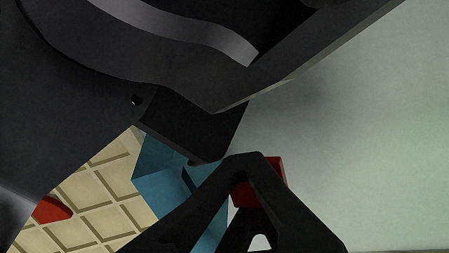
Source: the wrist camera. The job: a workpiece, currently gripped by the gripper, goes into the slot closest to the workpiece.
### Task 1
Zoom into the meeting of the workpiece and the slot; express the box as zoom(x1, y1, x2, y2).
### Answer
zoom(150, 73, 330, 253)
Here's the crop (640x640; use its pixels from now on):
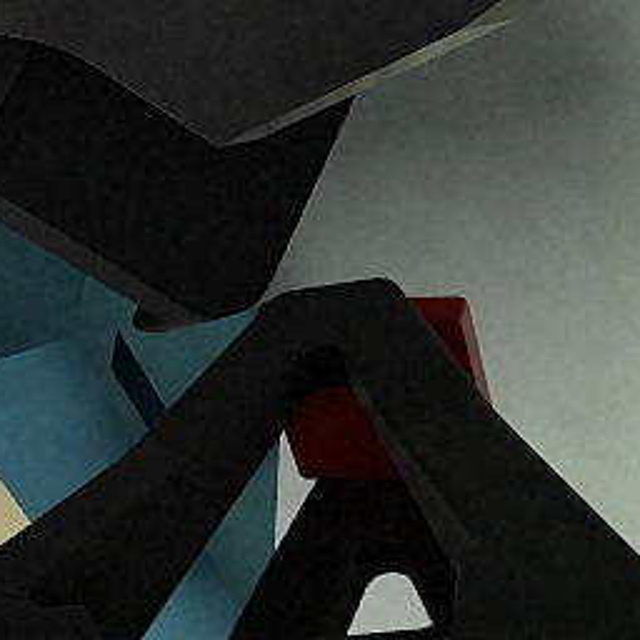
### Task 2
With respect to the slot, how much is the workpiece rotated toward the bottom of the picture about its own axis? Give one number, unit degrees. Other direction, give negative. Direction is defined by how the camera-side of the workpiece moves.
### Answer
-2
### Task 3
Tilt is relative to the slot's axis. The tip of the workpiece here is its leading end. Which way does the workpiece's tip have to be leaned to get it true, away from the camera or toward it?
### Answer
Toward
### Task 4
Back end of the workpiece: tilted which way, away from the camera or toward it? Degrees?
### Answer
Toward the camera, 6°
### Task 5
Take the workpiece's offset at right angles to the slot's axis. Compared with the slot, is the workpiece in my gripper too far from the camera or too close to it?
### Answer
It's too close to the camera.
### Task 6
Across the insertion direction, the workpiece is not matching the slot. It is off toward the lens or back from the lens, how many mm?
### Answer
Toward the lens, 4.1 mm.
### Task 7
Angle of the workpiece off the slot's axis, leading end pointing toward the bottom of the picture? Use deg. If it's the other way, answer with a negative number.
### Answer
-15
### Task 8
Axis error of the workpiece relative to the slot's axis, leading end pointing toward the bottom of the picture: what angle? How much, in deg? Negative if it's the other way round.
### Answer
-15
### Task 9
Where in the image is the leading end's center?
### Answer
(279, 393)
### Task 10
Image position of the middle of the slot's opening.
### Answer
(163, 428)
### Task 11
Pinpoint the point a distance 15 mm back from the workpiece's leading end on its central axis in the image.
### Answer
(398, 393)
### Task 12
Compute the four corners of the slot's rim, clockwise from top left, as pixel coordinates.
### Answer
(117, 329), (210, 481), (206, 522), (110, 368)
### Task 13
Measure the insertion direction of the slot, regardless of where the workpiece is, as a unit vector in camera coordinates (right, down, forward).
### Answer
[-0.92, 0.30, 0.25]
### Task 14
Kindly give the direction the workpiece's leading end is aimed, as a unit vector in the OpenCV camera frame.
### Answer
[-0.93, 0.05, 0.37]
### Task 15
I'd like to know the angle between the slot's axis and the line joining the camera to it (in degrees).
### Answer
69
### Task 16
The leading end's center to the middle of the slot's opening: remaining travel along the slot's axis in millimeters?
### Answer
17.2 mm
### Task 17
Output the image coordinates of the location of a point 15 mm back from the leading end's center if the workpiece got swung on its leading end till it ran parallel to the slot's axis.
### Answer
(395, 359)
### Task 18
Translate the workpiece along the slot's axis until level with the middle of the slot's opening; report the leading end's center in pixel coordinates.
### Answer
(151, 430)
